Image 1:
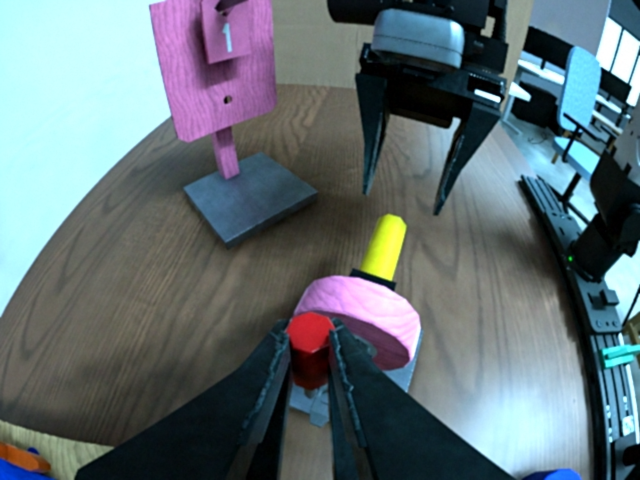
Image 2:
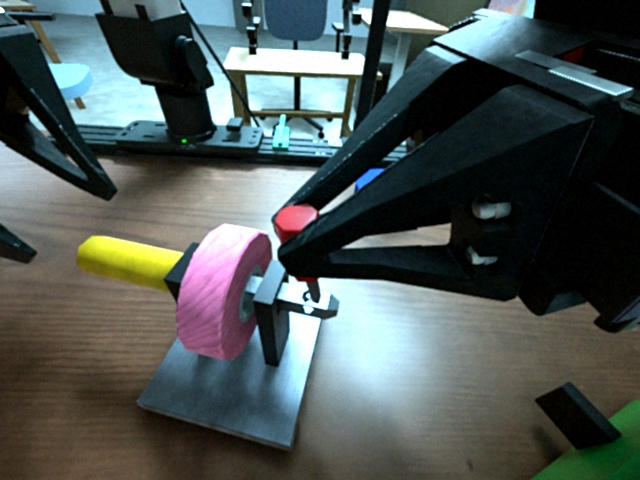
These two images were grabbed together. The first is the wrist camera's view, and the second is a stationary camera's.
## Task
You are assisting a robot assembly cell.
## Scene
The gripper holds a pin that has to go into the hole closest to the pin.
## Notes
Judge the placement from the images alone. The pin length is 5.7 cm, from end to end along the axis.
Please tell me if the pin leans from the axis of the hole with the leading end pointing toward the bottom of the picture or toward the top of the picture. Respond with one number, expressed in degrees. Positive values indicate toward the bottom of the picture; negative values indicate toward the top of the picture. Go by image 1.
11
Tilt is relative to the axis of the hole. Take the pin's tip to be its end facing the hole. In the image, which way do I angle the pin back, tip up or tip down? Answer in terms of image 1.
Tip up
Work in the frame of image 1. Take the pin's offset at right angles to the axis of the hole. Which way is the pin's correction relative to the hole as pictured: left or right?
Right
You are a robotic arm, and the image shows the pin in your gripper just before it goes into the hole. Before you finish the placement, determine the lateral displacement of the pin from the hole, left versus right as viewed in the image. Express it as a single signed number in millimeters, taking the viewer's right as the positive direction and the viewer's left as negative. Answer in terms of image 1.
-8.7 mm
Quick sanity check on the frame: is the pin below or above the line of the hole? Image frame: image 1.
Below
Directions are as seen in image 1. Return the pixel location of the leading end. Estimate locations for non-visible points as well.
[310, 396]
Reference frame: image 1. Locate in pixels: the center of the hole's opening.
[328, 396]
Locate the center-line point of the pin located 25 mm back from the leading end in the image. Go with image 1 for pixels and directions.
[310, 375]
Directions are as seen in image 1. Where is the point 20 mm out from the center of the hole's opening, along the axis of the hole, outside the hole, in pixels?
[330, 388]
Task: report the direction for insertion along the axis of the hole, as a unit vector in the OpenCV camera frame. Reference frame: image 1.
[-0.02, 0.67, 0.75]
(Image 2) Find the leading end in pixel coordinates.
[317, 302]
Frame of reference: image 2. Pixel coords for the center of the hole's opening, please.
[310, 296]
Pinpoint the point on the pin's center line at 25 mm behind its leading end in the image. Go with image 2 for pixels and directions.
[309, 271]
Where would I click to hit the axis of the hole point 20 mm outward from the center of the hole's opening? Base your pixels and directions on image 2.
[311, 273]
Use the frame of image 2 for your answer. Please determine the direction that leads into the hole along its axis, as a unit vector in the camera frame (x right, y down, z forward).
[-0.07, 0.71, 0.70]
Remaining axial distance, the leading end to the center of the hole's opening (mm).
7.8 mm
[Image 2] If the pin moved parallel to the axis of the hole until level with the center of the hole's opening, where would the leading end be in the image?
[316, 310]
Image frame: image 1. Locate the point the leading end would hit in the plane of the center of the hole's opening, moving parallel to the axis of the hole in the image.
[310, 399]
